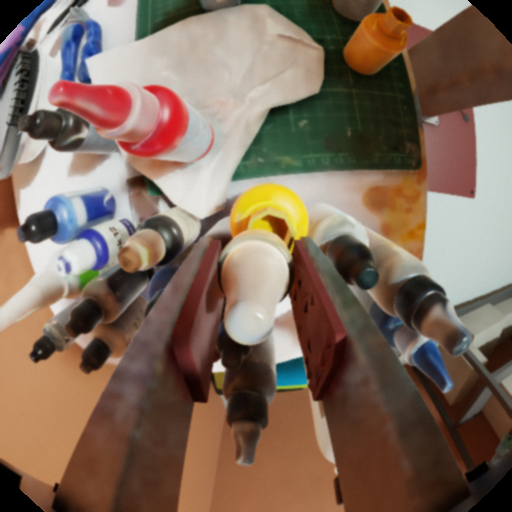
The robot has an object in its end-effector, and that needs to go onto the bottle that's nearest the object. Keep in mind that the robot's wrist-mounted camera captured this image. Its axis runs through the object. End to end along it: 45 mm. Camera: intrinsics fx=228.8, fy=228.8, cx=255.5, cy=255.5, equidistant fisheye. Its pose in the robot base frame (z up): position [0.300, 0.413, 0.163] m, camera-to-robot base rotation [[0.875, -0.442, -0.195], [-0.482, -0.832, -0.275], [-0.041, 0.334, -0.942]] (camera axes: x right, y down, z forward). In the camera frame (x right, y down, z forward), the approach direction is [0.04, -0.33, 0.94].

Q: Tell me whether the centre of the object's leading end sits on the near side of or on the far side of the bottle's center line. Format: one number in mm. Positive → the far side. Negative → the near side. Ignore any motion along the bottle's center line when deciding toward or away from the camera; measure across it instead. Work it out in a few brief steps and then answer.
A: Leading end at [256, 262], bottle at [270, 235]
Gap along the axis ≈ 4.7 mm
Pushed straight on, it lands at [257, 257]
Its miss has a component of 22.5 px to the far side
Scale that way ≈ 2.72 px/mm
Offset = 22.5 / 2.72 = 8.3 mm
Answer: 8.3

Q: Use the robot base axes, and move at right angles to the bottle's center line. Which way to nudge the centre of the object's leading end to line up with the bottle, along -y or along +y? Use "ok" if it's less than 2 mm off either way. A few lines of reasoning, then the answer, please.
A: Move right ≈ 4.2 mm, along [0.87, -0.50, 0.00]
Move to the far side ≈ -8.3 mm, along [-0.50, -0.87, 0.00]
y: 4.2 × -0.5 + -8.3 × -0.87 = 5.1 mm
Answer: +y

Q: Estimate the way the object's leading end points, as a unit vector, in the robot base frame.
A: [-0.09, -0.14, -0.99]

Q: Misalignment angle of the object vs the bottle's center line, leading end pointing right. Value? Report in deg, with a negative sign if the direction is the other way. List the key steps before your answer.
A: Leading end at [256, 262]
30 mm back along its center line: [252, 291]
If it were straight, that would be at [251, 311]
The difference has a component of 0.7 px right
At about 4.64 px/mm, that's 0.7 / 4.64 = 0.2 mm
Its back end leans asin(0.2 / 30) = 0° that way
Answer: 0

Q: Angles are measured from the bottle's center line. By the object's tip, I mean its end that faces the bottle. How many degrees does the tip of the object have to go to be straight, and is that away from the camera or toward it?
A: 9°, toward the camera

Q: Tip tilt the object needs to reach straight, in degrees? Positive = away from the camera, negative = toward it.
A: -9°

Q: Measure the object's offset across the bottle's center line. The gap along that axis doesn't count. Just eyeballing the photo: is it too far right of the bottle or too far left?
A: It's too far left.

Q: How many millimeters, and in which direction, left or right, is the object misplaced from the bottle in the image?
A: 4.2 mm, left

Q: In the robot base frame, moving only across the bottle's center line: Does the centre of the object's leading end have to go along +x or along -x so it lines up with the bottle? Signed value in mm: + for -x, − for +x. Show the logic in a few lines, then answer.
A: Move right ≈ 4.2 mm, along [0.87, -0.50, 0.00]
Move to the far side ≈ -8.3 mm, along [-0.50, -0.87, 0.00]
x: 4.2 × 0.87 + -8.3 × -0.5 = 7.8 mm
Answer: -7.8

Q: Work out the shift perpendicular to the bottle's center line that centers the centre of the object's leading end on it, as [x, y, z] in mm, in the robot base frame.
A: [7.8, 5.1, 0.0]

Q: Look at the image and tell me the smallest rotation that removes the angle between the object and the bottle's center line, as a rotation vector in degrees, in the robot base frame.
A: [8, -5, 0]

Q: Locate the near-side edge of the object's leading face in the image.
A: [257, 228]

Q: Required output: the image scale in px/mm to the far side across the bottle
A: 2.8

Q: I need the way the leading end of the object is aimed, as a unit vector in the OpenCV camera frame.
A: [0.03, -0.18, 0.98]

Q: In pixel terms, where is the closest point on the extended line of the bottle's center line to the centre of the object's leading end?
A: [270, 239]
